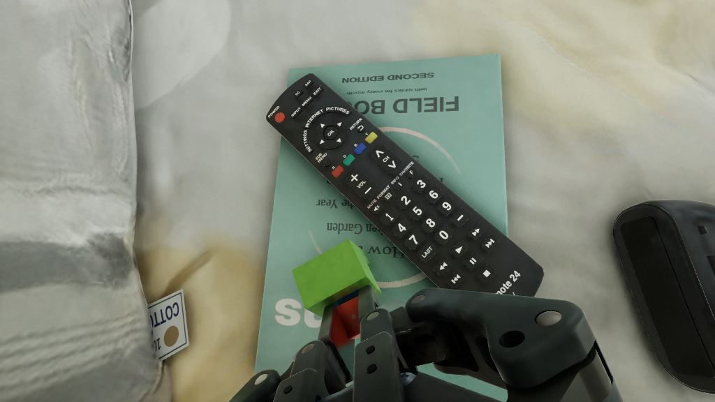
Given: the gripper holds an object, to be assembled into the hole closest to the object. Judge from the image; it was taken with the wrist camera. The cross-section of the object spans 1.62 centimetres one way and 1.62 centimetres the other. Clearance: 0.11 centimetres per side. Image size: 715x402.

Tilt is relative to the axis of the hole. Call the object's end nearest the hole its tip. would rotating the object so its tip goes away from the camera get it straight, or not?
yes
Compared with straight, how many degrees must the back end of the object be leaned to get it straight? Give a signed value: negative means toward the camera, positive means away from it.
-7.6°
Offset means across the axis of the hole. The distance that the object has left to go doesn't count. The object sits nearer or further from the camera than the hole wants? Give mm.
Nearer, 7.7 mm.
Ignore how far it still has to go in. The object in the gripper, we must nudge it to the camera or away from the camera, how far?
Away from the camera, 7.7 mm.
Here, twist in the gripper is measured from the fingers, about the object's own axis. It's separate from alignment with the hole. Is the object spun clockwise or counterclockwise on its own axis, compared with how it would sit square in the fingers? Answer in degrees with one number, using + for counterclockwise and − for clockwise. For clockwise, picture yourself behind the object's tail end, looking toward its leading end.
-0.4
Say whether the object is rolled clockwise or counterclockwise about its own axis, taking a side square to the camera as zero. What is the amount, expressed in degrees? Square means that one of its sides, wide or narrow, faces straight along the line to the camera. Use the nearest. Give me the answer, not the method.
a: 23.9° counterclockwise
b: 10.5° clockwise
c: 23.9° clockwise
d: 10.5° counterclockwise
d
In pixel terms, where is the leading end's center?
[351, 302]
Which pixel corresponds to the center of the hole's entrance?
[349, 300]
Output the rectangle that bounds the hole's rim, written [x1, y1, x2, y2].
[328, 288, 368, 312]
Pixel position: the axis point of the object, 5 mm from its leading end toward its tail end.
[355, 311]
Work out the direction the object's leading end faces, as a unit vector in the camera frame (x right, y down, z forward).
[-0.40, -0.81, 0.43]
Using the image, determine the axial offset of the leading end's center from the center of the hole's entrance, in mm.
3.8 mm
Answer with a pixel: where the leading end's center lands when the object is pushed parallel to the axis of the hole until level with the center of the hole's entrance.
[348, 295]
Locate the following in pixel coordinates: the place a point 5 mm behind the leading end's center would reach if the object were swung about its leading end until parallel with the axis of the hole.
[354, 311]
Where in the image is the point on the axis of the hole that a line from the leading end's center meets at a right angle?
[352, 307]
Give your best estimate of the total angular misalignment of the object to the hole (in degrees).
7.6°
